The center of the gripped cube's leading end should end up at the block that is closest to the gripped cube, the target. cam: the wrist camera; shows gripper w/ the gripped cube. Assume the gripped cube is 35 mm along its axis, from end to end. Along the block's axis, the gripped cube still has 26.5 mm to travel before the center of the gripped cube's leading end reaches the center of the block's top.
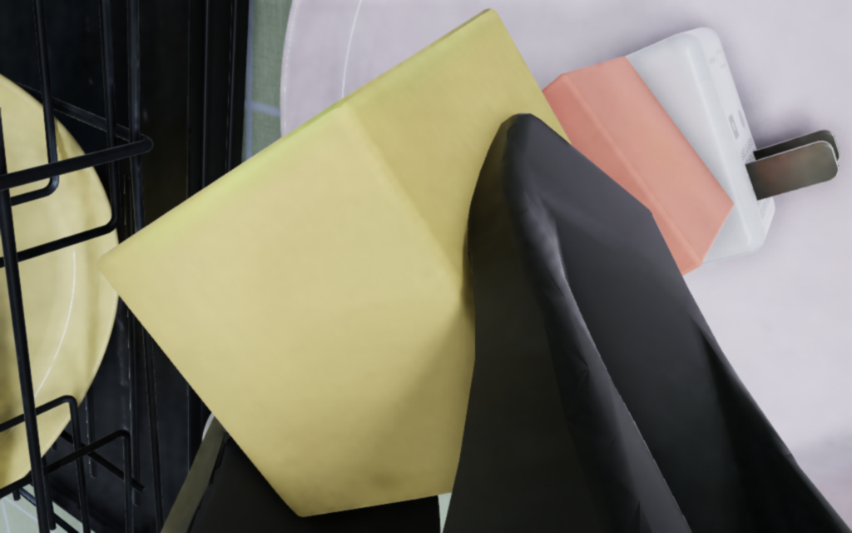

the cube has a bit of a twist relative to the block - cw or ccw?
cw
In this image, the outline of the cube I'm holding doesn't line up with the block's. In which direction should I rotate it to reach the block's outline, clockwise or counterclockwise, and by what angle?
Counterclockwise, 11°.
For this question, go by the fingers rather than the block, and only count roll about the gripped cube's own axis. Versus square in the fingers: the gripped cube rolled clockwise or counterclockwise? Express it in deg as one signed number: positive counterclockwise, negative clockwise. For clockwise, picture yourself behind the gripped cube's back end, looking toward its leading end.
-11
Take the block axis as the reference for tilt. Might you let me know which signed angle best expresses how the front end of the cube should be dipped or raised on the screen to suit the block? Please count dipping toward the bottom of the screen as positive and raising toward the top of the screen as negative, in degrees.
+9°
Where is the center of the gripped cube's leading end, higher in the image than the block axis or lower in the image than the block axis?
Higher
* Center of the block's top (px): (542, 230)
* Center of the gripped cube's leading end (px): (452, 196)
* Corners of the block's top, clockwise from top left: (409, 201), (562, 70), (705, 265), (526, 363)
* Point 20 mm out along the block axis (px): (490, 271)
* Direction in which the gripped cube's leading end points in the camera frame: [0.38, -0.48, 0.79]
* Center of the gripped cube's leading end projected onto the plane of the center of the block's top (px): (531, 154)
